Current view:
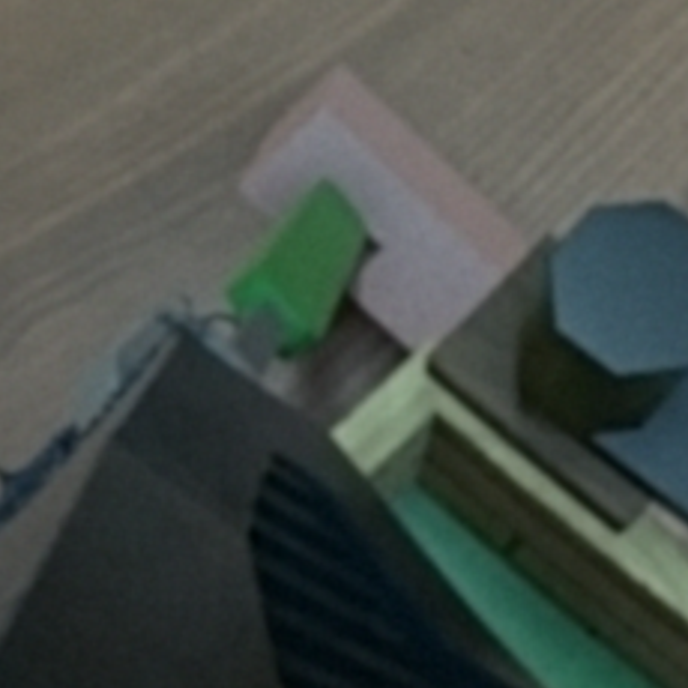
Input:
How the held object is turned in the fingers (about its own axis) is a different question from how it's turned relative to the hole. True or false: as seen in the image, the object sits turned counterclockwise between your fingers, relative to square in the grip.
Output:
False
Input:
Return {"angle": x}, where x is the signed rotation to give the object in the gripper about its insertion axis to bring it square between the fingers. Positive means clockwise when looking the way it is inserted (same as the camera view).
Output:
{"angle": -7}
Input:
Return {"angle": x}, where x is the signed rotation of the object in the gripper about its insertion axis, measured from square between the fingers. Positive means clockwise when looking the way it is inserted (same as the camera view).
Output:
{"angle": 7}
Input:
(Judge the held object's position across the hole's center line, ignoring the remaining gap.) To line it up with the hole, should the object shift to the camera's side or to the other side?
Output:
the other side
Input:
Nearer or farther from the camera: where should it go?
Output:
farther
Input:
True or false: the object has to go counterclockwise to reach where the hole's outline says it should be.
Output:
True.
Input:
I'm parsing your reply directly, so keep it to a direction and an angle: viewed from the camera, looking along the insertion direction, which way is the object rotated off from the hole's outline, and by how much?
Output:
clockwise 6°
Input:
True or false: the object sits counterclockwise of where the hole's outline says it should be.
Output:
False.
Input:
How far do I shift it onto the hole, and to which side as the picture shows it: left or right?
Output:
2.3 mm to the right
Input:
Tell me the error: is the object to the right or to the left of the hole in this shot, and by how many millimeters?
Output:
To the left, 2.3 millimeters
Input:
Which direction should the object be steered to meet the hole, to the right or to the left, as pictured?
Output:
It should be steered to the right.
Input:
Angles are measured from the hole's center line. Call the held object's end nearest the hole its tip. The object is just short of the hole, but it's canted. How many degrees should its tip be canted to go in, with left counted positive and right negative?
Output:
+4°
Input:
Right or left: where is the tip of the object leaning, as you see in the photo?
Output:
right
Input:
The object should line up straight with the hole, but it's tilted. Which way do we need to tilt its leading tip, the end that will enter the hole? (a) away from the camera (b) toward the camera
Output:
b
